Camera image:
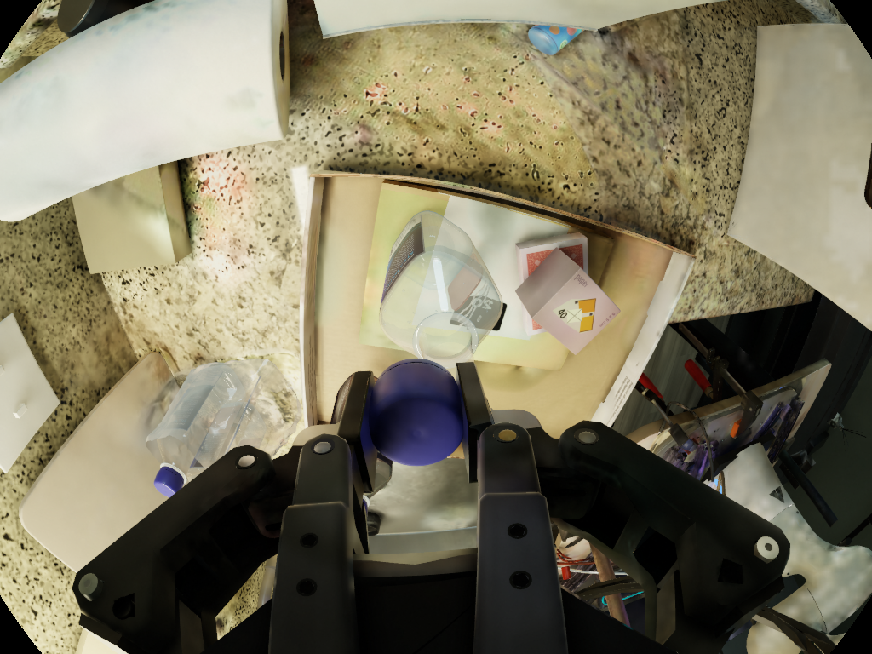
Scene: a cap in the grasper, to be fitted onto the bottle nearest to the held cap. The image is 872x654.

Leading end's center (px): (416, 395)
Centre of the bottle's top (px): (449, 363)
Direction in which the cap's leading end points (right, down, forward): [-0.06, -0.35, 0.94]
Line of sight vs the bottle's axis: 36°
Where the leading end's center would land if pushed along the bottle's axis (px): (414, 337)
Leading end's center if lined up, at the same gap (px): (457, 422)
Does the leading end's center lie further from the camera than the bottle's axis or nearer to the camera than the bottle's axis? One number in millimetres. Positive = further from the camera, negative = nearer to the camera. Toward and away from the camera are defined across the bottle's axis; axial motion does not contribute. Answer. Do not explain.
-15.4
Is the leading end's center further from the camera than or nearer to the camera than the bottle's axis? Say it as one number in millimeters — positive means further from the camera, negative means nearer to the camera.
-15.4
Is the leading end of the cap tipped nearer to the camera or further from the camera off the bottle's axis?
Further
